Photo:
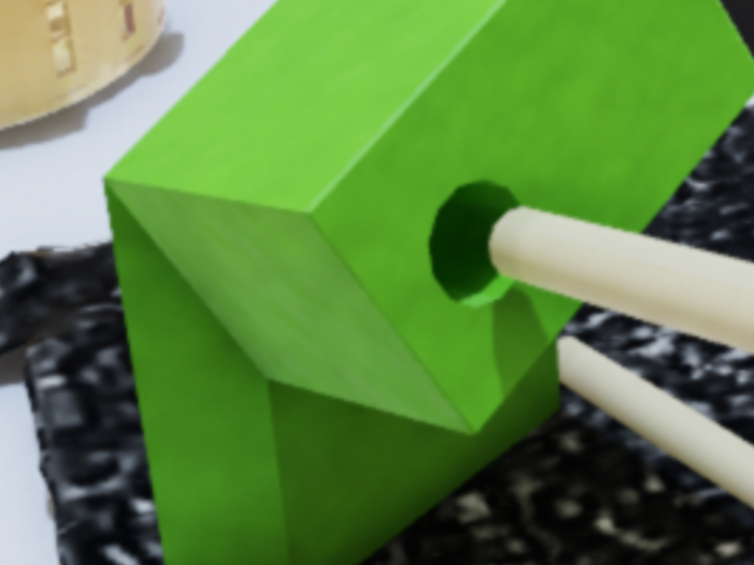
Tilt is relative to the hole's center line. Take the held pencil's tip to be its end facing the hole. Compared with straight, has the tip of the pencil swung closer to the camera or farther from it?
farther
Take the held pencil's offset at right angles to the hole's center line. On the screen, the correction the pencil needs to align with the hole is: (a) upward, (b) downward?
(b) downward
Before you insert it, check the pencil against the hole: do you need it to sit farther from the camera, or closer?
Closer
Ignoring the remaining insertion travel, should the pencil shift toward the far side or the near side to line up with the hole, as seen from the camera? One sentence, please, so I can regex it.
It should shift toward the near side.
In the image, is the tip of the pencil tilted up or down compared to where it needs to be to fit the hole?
up
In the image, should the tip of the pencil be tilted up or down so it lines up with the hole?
down
